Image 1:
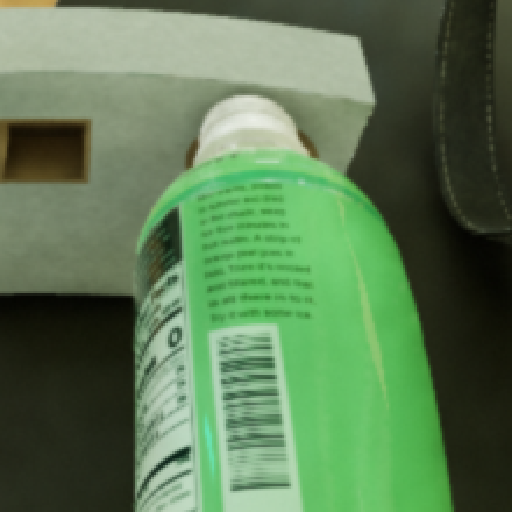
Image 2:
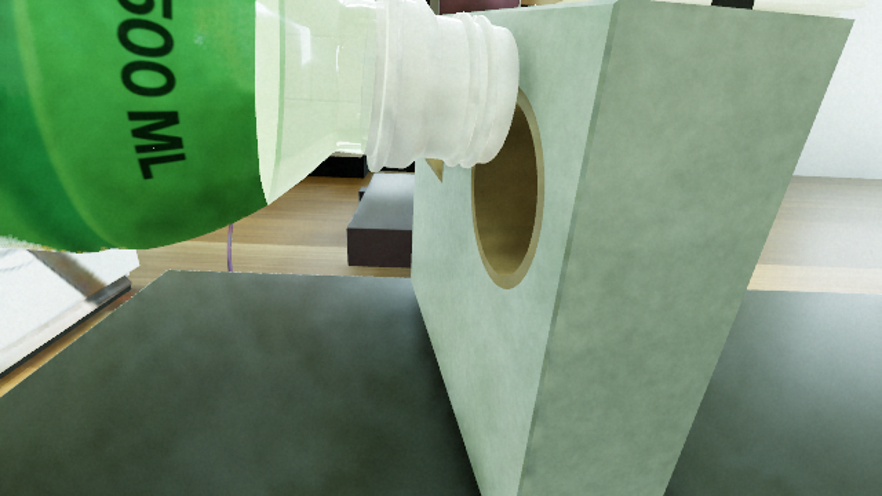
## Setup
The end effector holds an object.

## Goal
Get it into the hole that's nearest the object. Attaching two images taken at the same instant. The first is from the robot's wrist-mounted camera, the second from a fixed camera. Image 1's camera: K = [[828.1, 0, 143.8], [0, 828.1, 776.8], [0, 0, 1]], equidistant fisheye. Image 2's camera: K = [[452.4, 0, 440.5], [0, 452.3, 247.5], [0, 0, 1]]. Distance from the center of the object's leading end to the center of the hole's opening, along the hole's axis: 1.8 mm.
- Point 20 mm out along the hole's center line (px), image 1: x=256, y=207
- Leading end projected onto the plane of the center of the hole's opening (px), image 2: x=501, y=98
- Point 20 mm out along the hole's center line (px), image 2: x=402, y=190
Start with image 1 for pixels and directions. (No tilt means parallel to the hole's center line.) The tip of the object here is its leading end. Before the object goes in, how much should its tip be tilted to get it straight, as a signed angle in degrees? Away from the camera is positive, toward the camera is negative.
-5.1°
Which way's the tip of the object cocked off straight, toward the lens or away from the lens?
Away
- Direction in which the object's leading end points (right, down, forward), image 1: [0.00, -0.99, 0.16]
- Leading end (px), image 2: x=492, y=98
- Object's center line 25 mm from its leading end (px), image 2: x=364, y=81
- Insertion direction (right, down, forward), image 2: [0.97, -0.04, 0.22]
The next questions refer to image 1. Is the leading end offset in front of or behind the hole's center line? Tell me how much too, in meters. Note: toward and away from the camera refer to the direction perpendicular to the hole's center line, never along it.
0.0177 m in front
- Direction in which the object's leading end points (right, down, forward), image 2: [0.96, 0.04, 0.26]
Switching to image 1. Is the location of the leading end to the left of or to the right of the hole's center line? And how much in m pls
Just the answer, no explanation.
0.0005 m left
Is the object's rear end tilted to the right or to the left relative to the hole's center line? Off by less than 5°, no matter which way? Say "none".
none
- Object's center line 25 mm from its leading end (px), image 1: x=253, y=177
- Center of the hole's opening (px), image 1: x=252, y=163
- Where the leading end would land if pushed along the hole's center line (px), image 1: x=246, y=123
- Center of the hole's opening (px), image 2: x=499, y=189
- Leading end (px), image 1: x=246, y=127
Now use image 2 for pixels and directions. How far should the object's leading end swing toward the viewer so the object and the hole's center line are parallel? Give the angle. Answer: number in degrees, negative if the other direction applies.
+1.0
